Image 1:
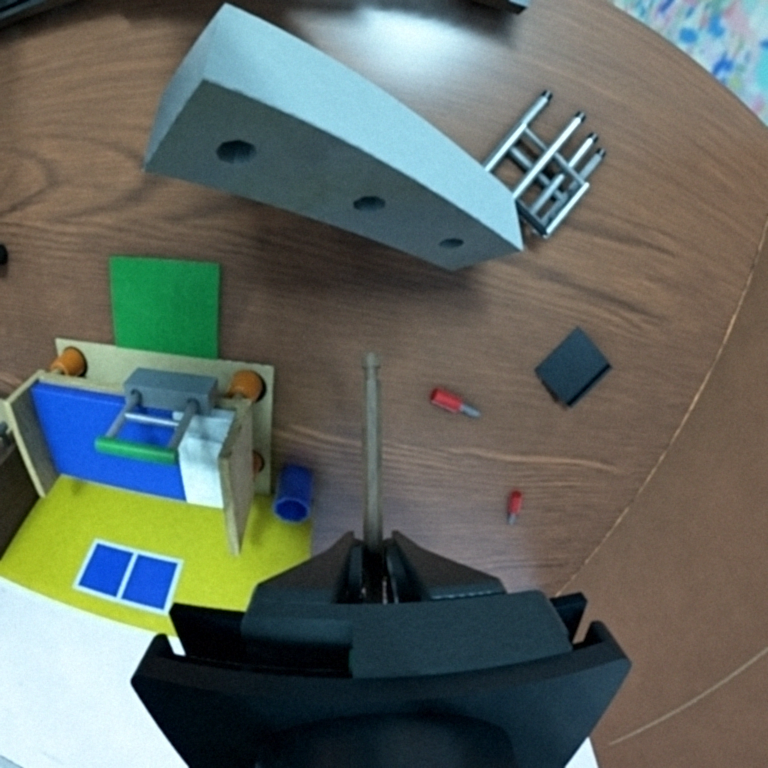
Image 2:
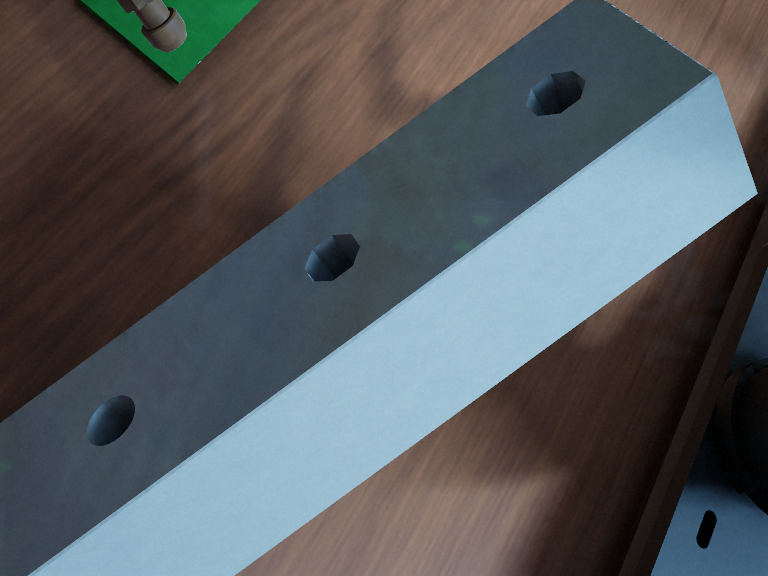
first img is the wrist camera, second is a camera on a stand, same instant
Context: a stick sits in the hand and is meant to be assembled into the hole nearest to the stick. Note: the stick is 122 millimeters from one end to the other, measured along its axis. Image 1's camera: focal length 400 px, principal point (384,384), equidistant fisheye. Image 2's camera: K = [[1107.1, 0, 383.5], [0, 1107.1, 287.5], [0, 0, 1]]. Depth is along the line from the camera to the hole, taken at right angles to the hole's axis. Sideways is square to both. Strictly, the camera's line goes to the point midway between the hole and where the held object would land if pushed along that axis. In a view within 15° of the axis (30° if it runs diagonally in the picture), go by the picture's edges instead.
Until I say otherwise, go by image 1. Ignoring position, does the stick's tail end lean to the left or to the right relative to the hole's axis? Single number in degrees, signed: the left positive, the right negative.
3
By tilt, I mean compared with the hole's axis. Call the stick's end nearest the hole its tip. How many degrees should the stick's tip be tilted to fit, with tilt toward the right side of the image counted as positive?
-3°
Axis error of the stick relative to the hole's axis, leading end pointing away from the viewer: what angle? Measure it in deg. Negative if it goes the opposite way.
-1
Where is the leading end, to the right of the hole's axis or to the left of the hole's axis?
left
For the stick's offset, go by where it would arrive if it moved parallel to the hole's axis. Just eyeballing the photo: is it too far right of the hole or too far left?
It's too far left.
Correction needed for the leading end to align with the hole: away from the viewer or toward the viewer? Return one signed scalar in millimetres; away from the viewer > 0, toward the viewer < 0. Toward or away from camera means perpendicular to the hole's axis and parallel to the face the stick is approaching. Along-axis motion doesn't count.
-0.3
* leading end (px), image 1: (371,352)
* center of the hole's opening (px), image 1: (369,204)
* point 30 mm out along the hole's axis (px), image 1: (373,266)
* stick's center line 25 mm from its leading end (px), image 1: (371,415)
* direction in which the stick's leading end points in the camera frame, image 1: [-0.01, -1.00, 0.05]
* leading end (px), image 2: (175,43)
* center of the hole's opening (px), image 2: (331,257)
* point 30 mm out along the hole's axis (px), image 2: (266,174)
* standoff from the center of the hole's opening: 66.1 mm
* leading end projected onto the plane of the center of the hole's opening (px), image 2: (334,247)
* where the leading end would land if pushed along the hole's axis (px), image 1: (362,204)
